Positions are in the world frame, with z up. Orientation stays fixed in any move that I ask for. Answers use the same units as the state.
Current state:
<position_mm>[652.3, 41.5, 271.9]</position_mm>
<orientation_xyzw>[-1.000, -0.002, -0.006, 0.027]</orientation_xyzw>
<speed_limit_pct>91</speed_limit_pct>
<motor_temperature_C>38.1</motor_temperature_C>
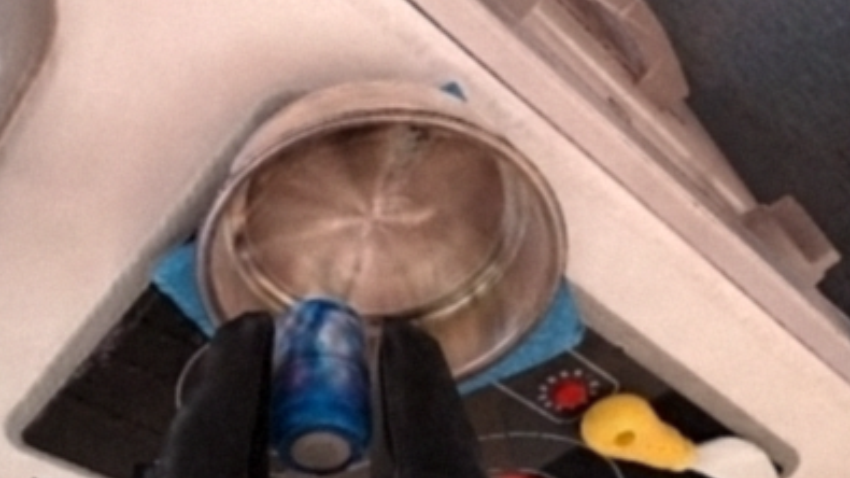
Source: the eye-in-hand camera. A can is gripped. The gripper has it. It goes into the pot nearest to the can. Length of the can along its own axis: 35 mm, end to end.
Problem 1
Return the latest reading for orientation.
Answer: [-1.000, -0.002, -0.006, 0.027]
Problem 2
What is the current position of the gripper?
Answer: [652.3, 41.5, 271.9]
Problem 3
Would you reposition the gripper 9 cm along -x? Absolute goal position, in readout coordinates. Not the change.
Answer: [562.3, 41.5, 271.9]
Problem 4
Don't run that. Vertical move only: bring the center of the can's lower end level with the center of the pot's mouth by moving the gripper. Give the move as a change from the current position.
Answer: [0.0, 0.0, -26.2]
